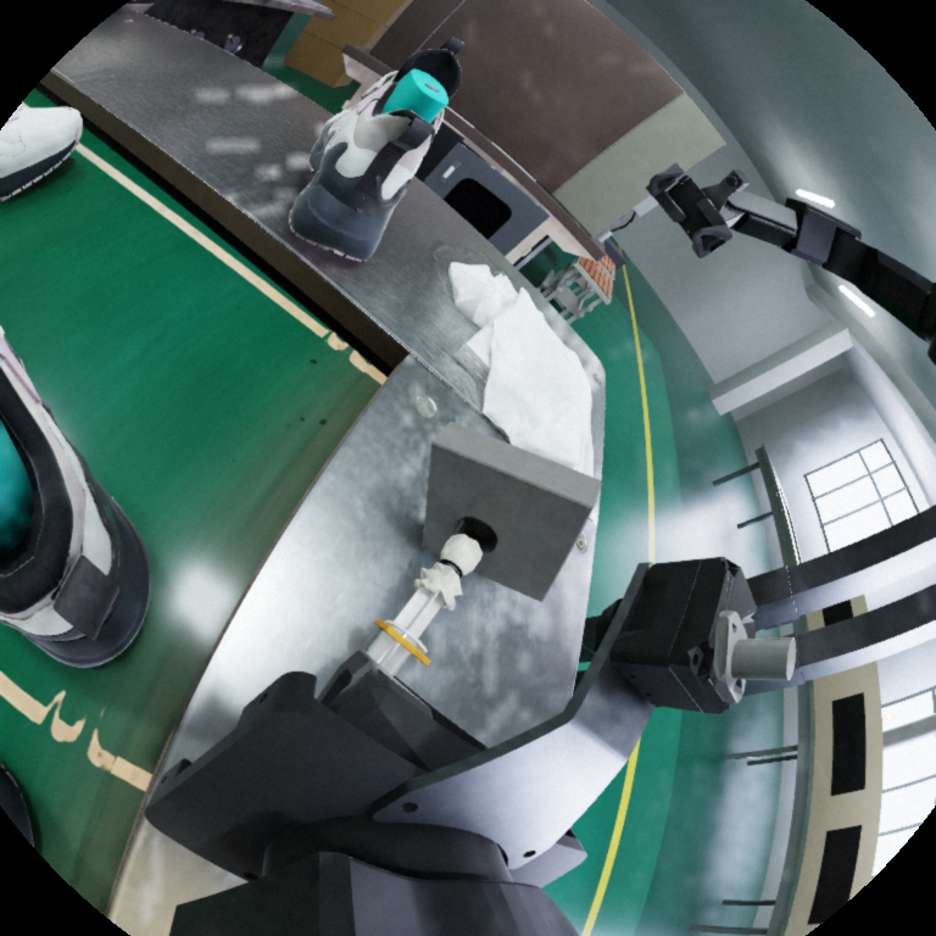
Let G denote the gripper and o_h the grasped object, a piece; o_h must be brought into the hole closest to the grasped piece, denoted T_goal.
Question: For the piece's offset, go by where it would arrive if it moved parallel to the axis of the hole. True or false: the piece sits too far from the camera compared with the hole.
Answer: True
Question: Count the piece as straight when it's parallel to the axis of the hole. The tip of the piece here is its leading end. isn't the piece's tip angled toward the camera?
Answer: yes
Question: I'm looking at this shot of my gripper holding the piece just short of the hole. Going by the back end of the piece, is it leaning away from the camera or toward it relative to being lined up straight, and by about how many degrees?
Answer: Away from the camera, 8.0°
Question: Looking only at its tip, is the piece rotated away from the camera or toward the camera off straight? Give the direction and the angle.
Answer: Toward the camera, 8.0°
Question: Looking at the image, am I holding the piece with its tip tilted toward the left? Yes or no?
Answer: No
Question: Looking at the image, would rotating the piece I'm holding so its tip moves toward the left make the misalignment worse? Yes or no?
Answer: No
